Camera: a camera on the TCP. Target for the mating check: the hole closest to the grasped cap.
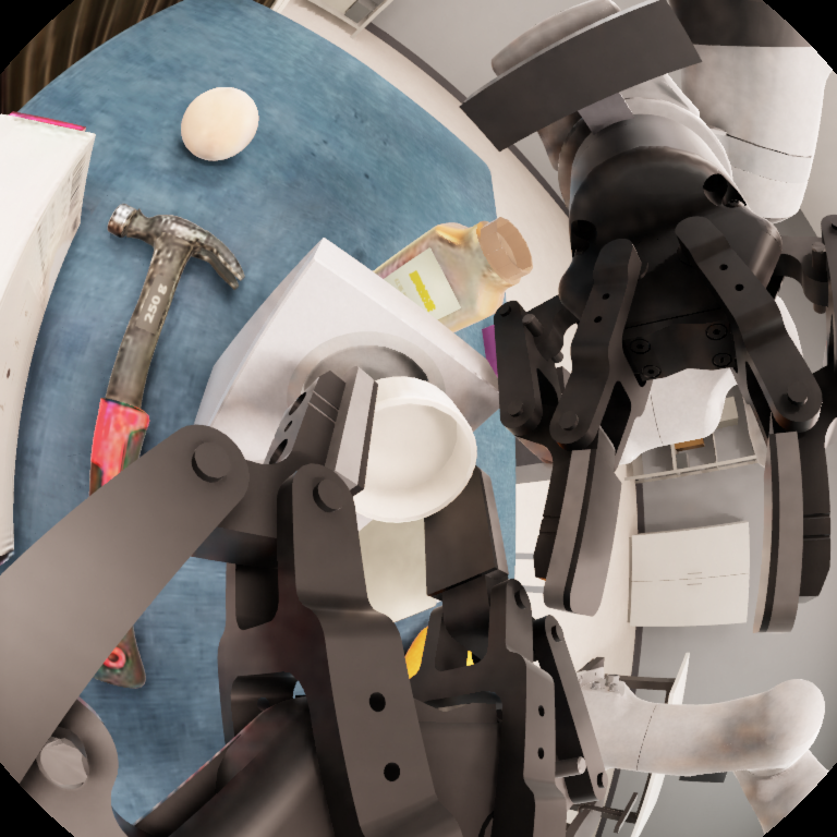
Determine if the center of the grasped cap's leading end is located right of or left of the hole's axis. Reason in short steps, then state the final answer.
Leading end at (396,437), hole at (366,405)
Gap along the axis ≈ 16.7 mm
Pushed straight in, it lands at (391,405)
Its miss has a component of 24.5 px right
Scale that way ≈ 2.98 px/mm
Offset = 24.5 / 2.98 = 8.2 mm
Answer: Right
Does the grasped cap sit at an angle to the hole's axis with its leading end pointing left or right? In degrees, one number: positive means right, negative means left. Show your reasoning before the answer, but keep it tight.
Leading end at (396,437)
10 mm back along its center line: (401,455)
If it were straight, that would be at (399,461)
The difference has a component of 2.2 px right
At about 3.56 px/mm, that's 2.2 / 3.56 = 0.6 mm
Its rear end leans asin(0.6 / 10) = 3° that way, so its leading end points left
Answer: -3
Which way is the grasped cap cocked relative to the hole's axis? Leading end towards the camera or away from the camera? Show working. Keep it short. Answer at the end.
If it were straight, the grasped cap would be seen about 42° from end-on
It's seen about 31° from end-on
Its rear end leans 42 - 31 = 11° towards the camera, so its leading end points away from the camera
Answer: Away
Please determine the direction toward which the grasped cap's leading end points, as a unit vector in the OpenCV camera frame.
[-0.20, -0.45, 0.87]
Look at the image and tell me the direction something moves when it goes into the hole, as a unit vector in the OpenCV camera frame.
[-0.14, -0.62, 0.77]
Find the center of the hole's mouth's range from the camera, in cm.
12.5 cm
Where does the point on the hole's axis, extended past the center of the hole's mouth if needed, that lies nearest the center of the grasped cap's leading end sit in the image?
(368,438)
